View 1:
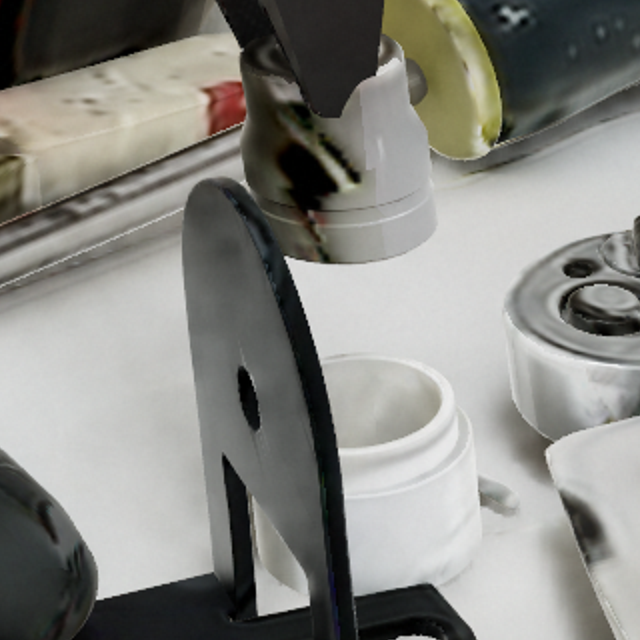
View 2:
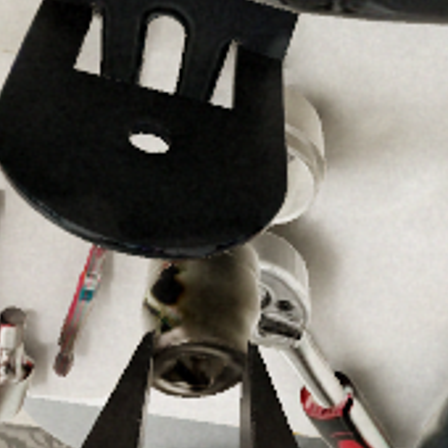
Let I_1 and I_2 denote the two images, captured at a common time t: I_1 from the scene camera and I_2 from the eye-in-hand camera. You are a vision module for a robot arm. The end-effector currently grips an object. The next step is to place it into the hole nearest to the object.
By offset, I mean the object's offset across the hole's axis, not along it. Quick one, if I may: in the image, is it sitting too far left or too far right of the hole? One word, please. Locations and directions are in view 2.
left

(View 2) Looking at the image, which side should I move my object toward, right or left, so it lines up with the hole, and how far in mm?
Right, 10.6 mm

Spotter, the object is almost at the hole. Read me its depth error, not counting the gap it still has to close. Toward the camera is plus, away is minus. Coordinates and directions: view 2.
+6.0 mm

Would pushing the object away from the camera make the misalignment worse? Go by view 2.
No
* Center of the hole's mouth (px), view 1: (354, 401)
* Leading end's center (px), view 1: (346, 229)
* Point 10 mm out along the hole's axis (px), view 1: (349, 327)
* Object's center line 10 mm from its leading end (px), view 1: (339, 150)
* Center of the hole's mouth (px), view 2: (262, 185)
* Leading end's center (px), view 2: (203, 267)
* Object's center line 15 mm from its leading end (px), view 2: (198, 336)
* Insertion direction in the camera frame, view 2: [0.04, -0.75, 0.67]
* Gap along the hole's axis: 29.1 mm
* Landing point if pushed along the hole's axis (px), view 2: (213, 161)
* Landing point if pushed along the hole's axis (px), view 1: (361, 453)

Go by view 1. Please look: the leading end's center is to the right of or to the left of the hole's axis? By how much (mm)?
0.4 mm right
